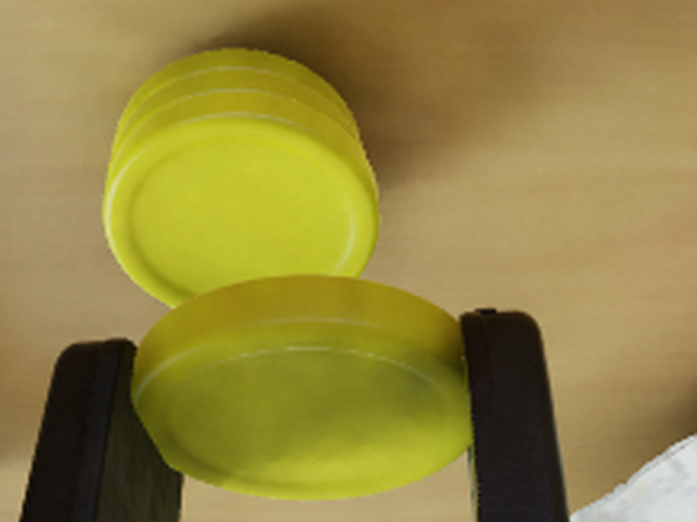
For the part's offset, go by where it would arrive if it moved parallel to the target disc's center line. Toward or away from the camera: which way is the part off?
Toward the camera
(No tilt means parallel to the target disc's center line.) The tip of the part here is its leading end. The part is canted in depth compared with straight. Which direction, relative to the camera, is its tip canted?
Toward the camera
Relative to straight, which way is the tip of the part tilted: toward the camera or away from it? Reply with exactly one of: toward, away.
toward
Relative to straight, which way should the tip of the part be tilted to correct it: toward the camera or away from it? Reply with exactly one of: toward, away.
away
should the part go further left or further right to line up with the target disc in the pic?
further left
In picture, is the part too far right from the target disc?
Yes
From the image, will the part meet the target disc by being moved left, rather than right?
Yes
